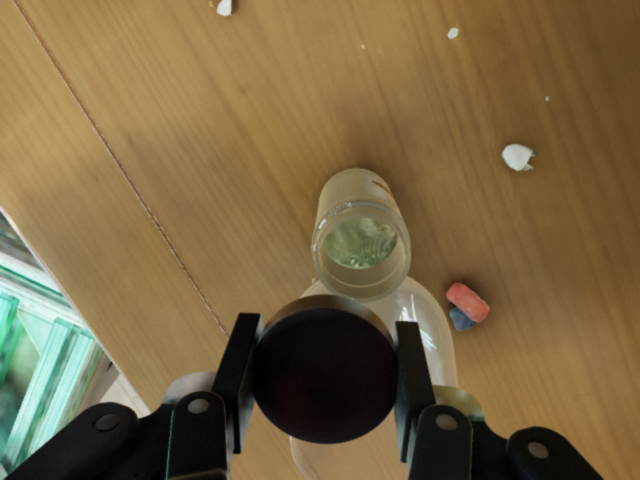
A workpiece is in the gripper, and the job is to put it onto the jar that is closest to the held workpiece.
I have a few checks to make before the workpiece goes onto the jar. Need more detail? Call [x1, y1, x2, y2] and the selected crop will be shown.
[140, 130, 480, 470]
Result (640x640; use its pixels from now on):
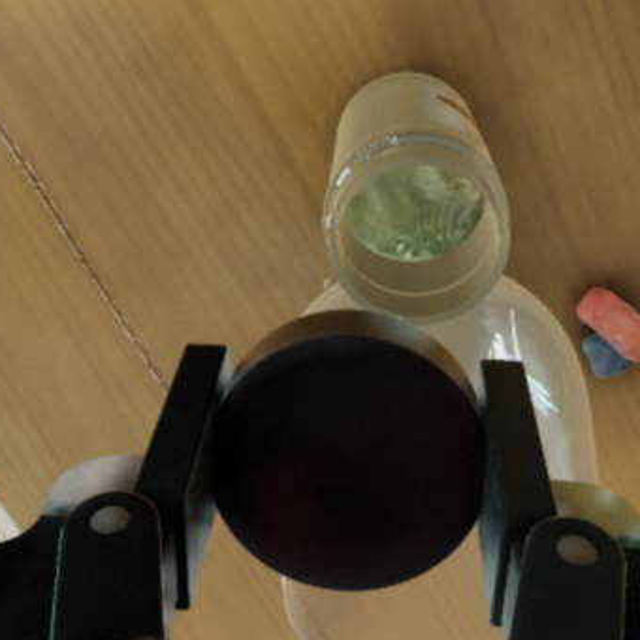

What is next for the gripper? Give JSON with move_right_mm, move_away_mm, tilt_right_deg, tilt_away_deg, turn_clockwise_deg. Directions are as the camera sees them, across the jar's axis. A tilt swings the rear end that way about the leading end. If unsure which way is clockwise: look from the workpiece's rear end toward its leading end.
{"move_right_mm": 13.5, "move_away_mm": -15.6, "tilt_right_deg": 0, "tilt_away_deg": 6, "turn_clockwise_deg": 0}

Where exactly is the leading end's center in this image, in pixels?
x=349, y=432

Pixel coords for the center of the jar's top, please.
x=417, y=243

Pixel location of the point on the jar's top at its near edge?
x=417, y=155

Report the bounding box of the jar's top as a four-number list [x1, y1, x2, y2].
[327, 156, 508, 324]

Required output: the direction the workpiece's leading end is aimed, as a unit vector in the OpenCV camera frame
[0.05, -0.24, 0.97]

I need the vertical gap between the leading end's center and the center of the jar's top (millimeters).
45

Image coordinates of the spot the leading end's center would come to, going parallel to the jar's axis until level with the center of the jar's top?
x=356, y=311
